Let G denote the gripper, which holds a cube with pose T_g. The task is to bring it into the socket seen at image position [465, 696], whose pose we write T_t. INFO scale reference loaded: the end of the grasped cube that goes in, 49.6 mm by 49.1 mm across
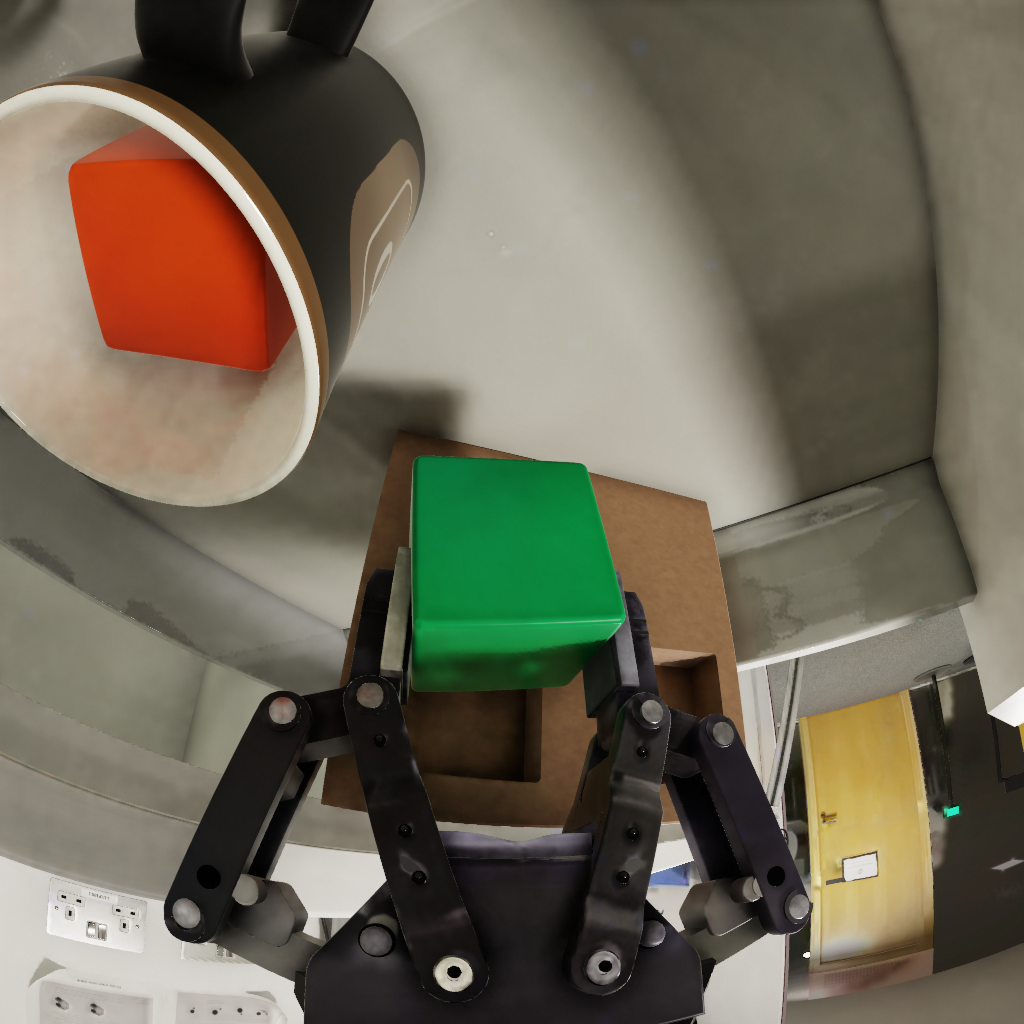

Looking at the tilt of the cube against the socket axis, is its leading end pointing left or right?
Right
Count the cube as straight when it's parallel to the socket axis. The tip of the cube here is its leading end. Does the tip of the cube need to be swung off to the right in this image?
No.
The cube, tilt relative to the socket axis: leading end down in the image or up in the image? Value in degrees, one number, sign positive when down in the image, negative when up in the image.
2
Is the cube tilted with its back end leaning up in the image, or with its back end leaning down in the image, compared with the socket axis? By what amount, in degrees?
Up, 2°
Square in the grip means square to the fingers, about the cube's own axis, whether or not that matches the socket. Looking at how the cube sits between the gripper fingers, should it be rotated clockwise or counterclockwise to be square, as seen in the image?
Clockwise
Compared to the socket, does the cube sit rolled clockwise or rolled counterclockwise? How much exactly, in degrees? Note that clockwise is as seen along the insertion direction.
Counterclockwise, 9°
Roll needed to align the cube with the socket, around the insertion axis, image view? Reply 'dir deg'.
cw 9
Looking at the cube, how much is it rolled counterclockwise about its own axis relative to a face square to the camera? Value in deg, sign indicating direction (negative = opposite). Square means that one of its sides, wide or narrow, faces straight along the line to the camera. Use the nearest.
21
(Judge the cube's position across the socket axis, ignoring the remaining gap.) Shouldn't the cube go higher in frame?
No
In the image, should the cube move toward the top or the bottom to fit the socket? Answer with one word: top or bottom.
bottom
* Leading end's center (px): [484, 619]
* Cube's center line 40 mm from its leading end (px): [505, 552]
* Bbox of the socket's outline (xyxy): [373, 609, 544, 782]
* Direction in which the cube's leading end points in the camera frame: [-0.18, 0.60, 0.78]
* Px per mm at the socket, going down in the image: 3.1
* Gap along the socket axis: 4.2 mm
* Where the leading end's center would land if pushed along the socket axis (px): [481, 623]
